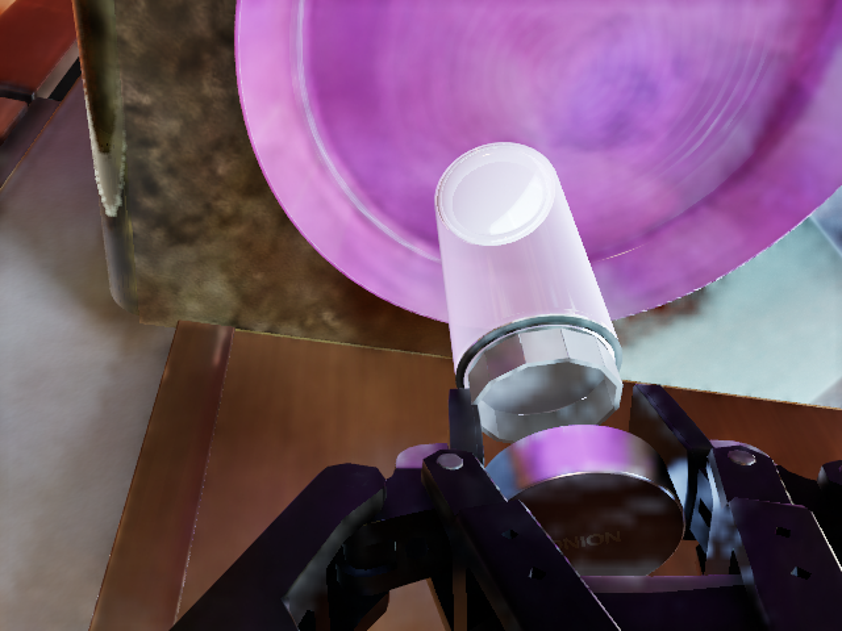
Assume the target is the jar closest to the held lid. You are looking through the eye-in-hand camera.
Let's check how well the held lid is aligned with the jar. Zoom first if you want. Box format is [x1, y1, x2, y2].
[380, 321, 690, 631]
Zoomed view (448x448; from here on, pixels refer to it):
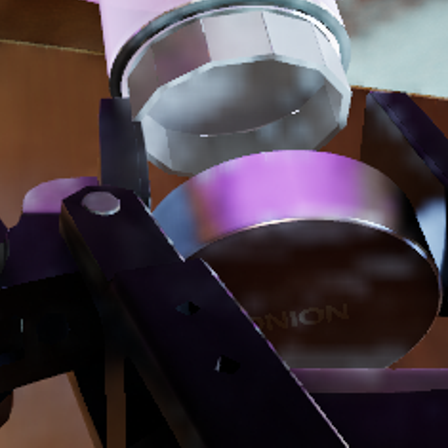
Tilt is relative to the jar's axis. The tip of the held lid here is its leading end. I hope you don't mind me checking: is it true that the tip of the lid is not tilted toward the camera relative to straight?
Yes
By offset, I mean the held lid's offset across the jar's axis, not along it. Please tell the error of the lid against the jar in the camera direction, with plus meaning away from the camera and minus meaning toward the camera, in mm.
+4.4 mm
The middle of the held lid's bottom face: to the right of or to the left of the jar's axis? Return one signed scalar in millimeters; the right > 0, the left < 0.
0.6
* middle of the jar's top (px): (241, 123)
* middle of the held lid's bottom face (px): (275, 247)
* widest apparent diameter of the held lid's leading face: 279 px
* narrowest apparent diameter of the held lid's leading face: 177 px
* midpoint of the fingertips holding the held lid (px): (243, 143)
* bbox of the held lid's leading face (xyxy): [138, 149, 415, 329]
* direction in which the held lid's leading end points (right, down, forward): [0.00, -0.57, 0.82]
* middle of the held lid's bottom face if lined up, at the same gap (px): (268, 235)
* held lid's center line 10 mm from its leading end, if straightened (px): (290, 308)
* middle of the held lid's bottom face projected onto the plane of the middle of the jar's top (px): (248, 136)
